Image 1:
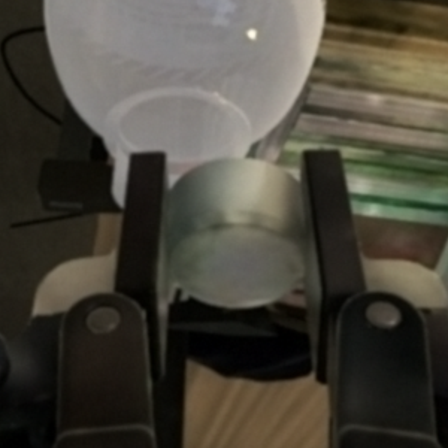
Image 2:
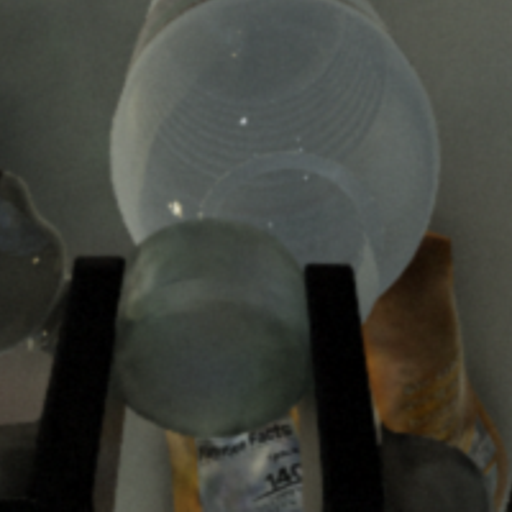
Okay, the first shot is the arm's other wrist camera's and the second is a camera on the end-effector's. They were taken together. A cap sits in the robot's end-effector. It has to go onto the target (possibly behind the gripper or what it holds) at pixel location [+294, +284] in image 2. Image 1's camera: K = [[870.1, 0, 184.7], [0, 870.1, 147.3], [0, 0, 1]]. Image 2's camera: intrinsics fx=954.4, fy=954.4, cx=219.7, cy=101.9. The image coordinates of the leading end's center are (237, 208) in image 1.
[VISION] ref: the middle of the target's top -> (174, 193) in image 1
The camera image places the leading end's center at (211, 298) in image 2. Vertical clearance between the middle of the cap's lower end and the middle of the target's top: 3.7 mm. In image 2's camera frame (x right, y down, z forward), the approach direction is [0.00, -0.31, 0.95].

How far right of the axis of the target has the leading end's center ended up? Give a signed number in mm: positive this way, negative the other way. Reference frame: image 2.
-12
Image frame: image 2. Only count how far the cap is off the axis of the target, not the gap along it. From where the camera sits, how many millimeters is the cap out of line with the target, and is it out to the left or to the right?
12 mm, to the left
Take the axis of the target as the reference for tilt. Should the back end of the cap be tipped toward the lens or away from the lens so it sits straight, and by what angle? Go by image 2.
Toward the lens, 9°
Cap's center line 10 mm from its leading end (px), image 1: (237, 249)
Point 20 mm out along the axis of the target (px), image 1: (170, 286)
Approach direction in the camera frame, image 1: [0.03, -0.80, 0.59]
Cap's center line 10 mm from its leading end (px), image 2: (210, 347)
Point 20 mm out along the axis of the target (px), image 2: (307, 364)
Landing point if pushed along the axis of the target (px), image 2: (211, 285)
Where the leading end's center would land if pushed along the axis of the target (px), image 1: (237, 192)
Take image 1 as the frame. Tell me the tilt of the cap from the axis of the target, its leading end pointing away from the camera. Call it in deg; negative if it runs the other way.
9
